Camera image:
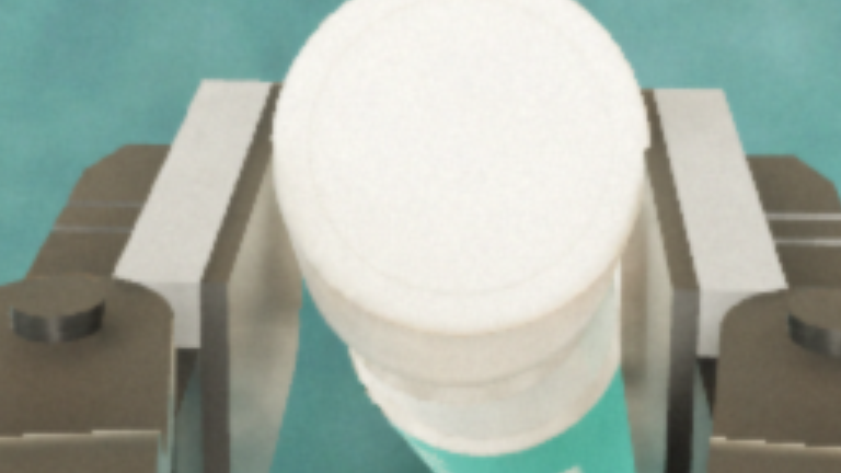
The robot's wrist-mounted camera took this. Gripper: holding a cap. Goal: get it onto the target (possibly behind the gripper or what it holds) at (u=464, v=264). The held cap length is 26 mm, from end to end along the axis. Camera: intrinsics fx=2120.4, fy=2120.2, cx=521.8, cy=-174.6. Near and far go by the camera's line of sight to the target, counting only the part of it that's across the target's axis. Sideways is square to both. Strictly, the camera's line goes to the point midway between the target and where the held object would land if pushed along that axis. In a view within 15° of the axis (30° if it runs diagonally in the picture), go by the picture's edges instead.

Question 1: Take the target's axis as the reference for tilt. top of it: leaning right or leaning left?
right
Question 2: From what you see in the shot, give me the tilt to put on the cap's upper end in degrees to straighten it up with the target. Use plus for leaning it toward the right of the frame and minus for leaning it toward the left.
-5°
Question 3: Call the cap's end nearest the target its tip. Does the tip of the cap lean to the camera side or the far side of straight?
It leans to the far side, by 8°.
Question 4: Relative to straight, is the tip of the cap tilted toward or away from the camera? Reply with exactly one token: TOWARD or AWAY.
AWAY
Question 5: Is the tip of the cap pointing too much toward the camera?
No
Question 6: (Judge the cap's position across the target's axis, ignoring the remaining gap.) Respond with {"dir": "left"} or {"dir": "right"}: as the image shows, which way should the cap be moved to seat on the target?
{"dir": "left"}
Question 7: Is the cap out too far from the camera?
Yes
